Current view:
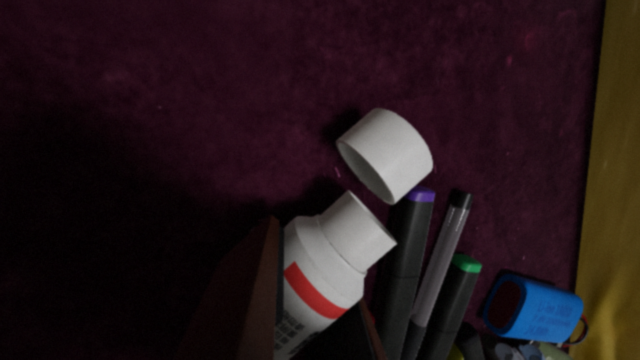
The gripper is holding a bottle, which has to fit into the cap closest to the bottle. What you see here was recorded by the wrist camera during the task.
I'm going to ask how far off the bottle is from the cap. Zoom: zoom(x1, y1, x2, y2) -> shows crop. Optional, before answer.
zoom(230, 50, 530, 350)
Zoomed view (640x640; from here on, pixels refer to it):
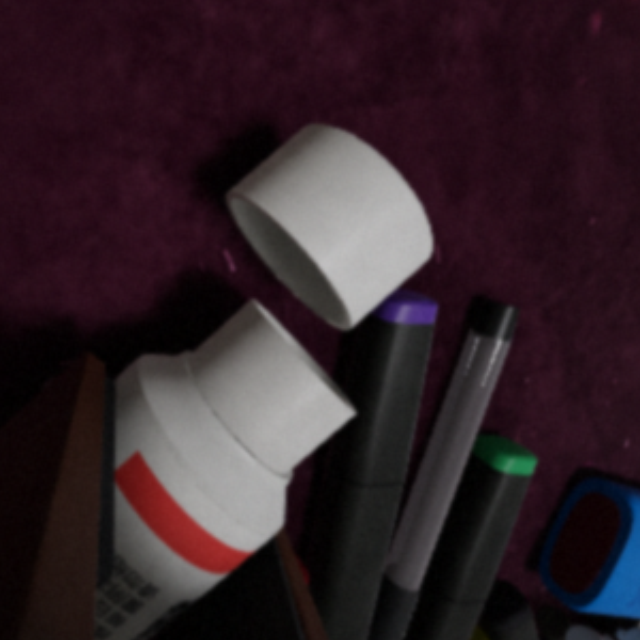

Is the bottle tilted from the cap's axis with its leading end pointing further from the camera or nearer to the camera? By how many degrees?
10° nearer

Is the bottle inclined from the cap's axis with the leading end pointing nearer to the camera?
yes

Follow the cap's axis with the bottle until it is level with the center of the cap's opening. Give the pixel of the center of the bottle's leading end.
(338, 322)

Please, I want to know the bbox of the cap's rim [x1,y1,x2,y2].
[231, 197, 345, 324]

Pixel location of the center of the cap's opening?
(285, 262)

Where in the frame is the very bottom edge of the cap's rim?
(342, 324)

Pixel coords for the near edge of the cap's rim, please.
(295, 243)

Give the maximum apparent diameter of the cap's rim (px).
166

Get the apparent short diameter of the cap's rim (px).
35

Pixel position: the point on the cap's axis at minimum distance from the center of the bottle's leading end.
(250, 292)

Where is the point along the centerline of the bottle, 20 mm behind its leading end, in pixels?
(215, 430)
